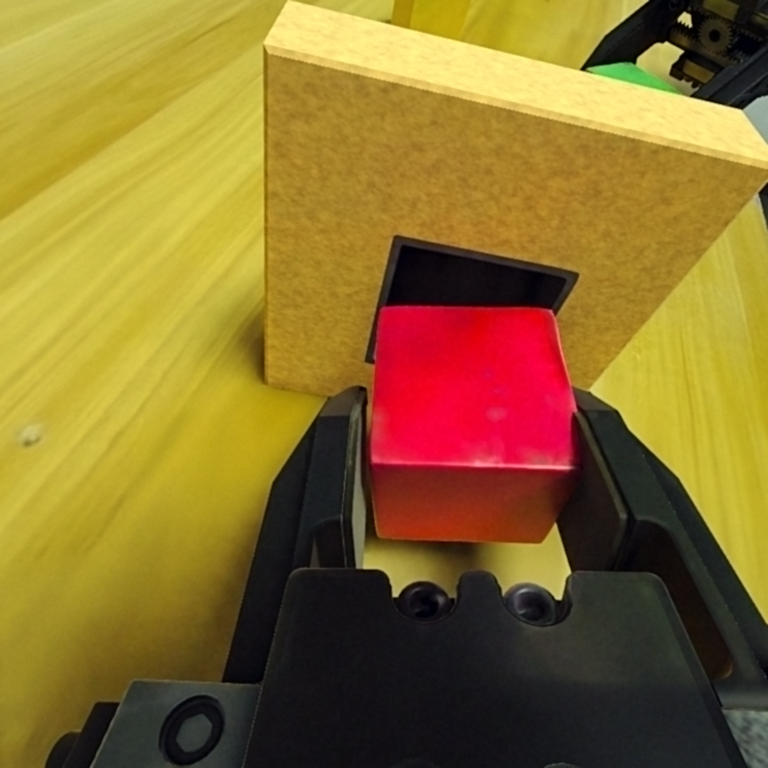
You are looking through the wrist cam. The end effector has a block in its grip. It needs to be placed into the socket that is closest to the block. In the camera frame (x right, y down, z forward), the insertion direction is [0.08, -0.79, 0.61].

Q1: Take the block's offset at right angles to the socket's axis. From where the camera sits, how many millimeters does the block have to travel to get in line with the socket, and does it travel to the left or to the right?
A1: 1 mm, to the right
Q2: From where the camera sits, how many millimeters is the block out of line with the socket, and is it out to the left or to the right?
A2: 1 mm, to the left
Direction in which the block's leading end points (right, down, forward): [0.05, -0.81, 0.58]
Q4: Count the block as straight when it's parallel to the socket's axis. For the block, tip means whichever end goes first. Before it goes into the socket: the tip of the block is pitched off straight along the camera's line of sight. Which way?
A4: Toward the lens
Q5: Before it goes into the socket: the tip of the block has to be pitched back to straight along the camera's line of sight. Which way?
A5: Away from the lens
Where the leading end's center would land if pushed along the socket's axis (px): [458, 333]
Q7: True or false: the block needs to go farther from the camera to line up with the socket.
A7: False
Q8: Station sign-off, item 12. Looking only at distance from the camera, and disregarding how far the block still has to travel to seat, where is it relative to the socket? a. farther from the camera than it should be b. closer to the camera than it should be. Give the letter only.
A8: a
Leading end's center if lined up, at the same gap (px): [461, 351]
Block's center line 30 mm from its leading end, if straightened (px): [460, 467]
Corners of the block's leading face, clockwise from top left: [378, 304], [557, 306], [522, 406], [383, 403]
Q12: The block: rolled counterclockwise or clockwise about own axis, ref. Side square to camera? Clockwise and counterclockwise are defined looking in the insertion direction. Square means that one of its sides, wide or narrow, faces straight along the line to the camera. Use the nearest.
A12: Clockwise
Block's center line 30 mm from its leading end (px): [464, 469]
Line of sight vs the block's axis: 52.0°
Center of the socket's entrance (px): [460, 323]
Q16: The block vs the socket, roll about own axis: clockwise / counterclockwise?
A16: Counterclockwise
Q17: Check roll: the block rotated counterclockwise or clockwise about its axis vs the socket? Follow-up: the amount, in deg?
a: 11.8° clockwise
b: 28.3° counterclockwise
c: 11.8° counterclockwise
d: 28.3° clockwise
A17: c
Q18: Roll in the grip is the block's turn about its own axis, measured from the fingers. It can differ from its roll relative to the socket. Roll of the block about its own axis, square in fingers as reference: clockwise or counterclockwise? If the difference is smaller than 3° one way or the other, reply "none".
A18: none
